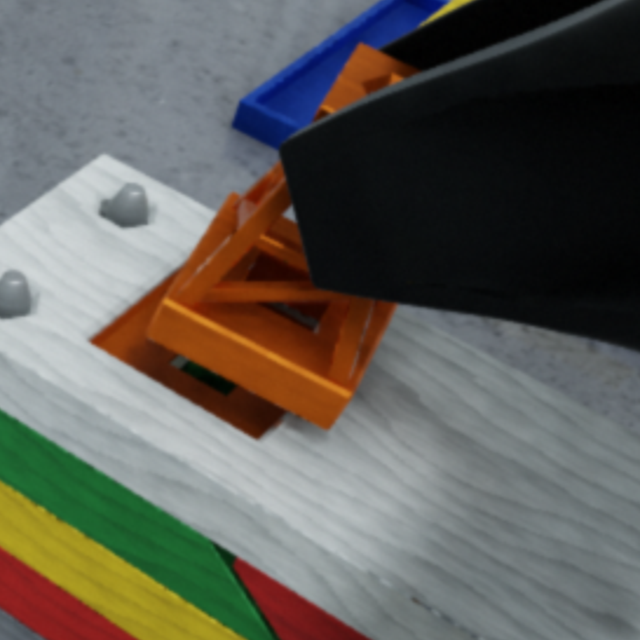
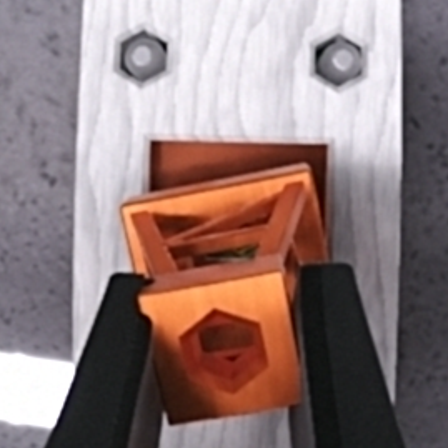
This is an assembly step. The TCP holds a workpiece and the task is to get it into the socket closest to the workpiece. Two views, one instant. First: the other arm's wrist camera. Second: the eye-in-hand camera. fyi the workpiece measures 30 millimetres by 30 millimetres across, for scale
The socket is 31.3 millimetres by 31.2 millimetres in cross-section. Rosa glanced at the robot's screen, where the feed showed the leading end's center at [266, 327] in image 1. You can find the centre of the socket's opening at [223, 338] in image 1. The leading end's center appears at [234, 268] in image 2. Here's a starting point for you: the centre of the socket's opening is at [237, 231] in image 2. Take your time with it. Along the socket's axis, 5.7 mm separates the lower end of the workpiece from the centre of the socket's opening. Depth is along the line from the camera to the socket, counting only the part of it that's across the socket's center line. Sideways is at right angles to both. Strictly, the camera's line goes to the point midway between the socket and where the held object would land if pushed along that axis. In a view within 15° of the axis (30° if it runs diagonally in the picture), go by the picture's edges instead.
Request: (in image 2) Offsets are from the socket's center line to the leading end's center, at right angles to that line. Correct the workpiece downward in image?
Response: No

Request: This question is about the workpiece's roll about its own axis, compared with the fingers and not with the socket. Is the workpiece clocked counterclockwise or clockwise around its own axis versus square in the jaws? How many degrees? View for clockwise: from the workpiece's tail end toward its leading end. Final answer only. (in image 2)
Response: 12° counterclockwise

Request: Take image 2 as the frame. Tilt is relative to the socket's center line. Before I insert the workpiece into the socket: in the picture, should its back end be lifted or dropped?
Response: Lifted

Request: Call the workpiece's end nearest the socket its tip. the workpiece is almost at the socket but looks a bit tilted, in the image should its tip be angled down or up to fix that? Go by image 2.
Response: its tip should be angled down.

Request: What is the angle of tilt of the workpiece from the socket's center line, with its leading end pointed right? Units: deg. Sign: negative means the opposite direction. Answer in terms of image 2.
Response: 1

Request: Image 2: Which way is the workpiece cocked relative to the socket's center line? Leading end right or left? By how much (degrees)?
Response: 1° right

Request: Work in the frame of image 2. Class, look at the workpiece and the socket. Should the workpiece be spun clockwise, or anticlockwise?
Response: clockwise

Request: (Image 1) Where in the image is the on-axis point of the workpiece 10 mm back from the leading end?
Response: [295, 278]

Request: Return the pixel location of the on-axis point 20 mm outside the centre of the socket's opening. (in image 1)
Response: [264, 230]

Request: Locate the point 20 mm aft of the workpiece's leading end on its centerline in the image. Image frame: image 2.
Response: [230, 302]

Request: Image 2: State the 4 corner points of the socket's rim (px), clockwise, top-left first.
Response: [145, 135], [332, 140], [328, 325], [141, 320]

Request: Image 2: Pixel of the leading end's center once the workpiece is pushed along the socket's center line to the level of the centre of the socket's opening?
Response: [235, 265]

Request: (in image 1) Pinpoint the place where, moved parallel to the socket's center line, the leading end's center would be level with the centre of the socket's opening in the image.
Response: [254, 356]
